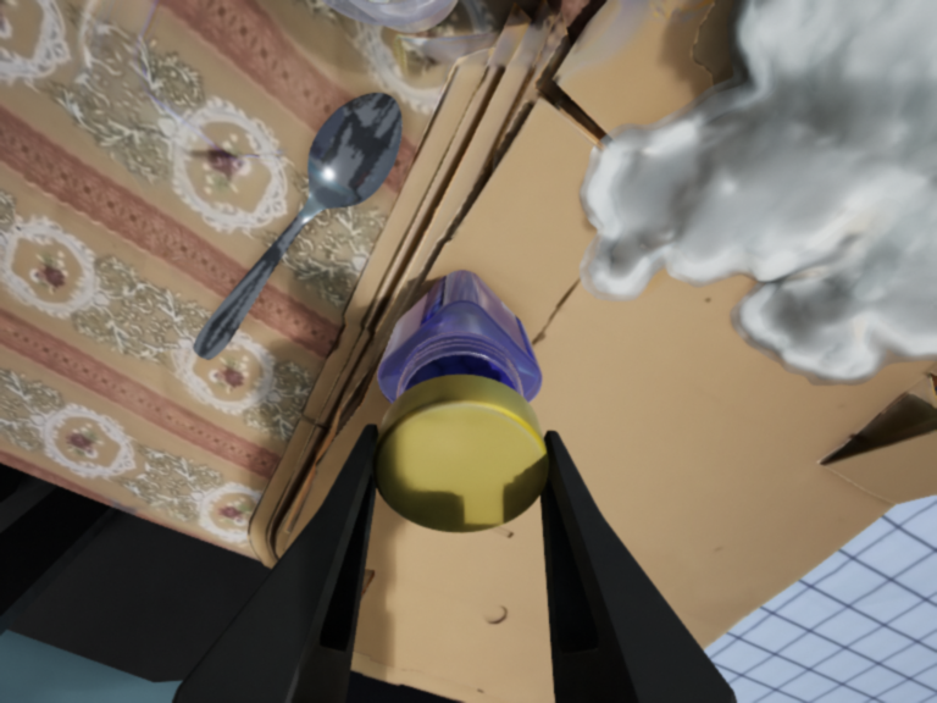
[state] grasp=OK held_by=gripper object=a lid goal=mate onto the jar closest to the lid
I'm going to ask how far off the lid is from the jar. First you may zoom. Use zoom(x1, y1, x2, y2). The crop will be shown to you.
zoom(310, 280, 590, 560)
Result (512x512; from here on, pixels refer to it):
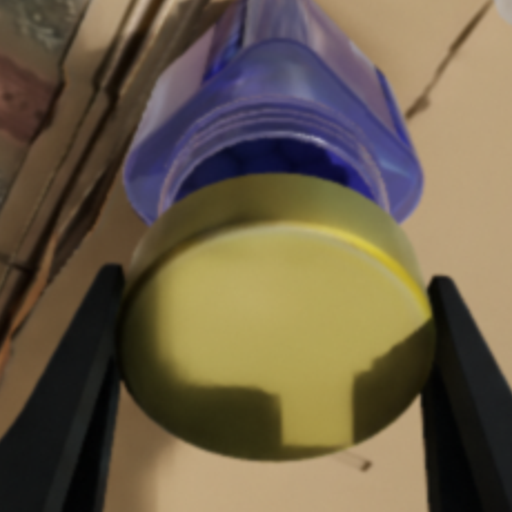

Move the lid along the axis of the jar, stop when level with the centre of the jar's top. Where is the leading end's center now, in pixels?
(275, 226)

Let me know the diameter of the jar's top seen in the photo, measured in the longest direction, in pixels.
229

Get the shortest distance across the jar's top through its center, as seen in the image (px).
194

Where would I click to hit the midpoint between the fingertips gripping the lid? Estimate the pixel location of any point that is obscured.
(277, 284)

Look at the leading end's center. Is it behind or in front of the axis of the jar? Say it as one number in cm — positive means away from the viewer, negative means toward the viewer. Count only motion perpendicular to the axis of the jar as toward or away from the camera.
-0.21

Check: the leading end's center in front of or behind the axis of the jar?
In front

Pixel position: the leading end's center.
(275, 297)

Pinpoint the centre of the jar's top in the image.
(274, 234)

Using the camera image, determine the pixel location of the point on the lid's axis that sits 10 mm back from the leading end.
(275, 334)

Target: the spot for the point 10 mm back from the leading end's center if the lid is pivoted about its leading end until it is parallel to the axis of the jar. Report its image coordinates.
(275, 331)

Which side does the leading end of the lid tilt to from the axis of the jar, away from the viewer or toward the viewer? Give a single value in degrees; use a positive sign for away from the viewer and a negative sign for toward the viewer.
-4

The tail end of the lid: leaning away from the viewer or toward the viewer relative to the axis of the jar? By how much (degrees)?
4 degrees away

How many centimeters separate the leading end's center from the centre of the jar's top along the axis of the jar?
2.58 cm
